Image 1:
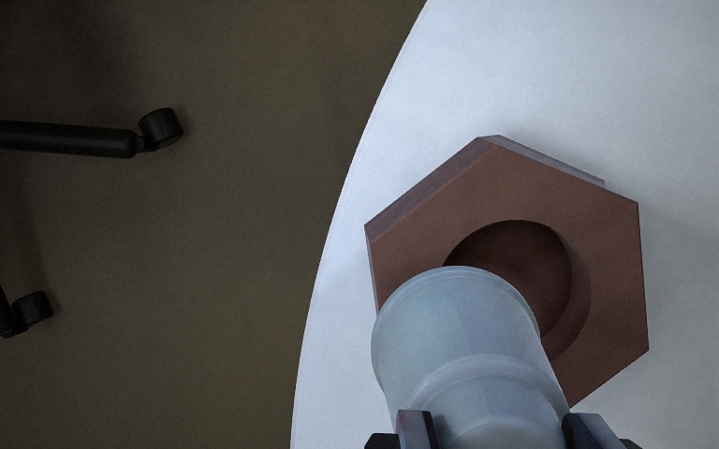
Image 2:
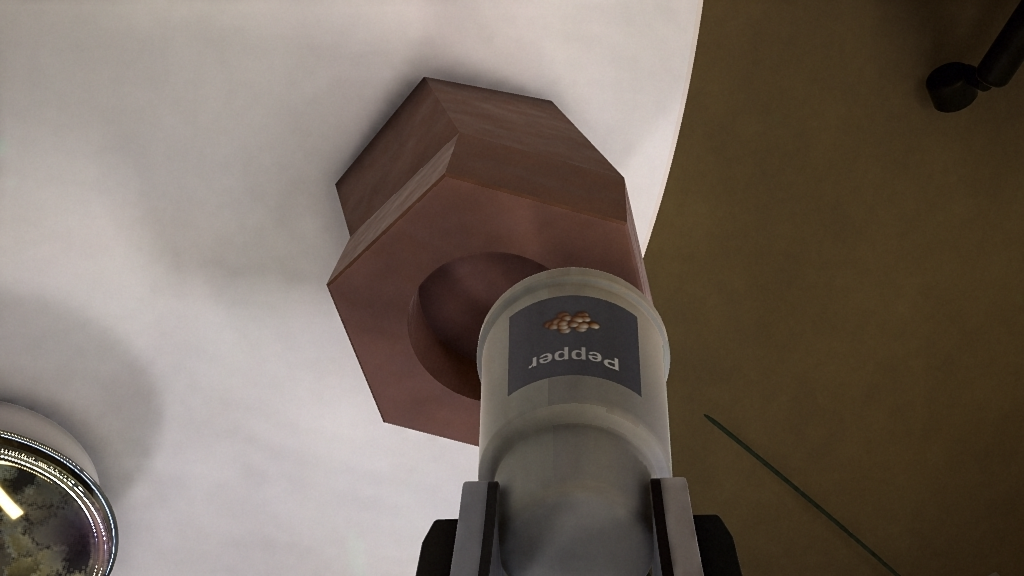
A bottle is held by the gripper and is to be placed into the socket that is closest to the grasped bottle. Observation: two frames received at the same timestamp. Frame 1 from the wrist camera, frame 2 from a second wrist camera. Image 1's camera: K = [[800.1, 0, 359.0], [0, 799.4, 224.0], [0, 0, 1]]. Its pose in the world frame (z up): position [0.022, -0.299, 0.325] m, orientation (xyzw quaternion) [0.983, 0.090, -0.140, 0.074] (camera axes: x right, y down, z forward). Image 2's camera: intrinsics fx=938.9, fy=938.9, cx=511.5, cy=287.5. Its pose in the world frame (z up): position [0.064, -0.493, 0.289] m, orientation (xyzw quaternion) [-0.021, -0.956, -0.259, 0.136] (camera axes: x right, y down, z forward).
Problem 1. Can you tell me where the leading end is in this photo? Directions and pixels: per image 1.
[453, 344]
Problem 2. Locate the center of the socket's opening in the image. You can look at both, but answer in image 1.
[512, 297]
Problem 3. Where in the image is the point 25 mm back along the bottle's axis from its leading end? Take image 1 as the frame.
[467, 383]
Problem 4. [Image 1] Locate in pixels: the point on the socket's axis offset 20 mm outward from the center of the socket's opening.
[530, 317]
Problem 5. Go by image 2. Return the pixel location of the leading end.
[572, 352]
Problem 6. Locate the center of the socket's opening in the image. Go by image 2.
[496, 331]
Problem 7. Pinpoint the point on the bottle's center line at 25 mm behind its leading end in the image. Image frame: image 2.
[573, 408]
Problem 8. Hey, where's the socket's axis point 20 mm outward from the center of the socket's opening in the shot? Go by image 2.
[488, 373]
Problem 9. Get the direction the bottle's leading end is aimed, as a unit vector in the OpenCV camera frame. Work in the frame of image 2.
[0.05, -0.44, 0.90]
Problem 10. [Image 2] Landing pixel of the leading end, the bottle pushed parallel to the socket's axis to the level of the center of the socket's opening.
[574, 304]
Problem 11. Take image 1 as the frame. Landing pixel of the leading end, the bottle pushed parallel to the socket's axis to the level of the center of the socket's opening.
[441, 320]
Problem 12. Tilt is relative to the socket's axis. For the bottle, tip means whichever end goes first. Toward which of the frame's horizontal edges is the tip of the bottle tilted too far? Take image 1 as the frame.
Toward the top edge
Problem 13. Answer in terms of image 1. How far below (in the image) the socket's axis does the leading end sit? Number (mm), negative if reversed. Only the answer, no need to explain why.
6.6
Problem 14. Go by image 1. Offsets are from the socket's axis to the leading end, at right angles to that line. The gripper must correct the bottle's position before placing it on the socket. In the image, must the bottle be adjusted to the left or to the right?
To the right
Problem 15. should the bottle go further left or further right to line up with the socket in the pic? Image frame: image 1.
further right
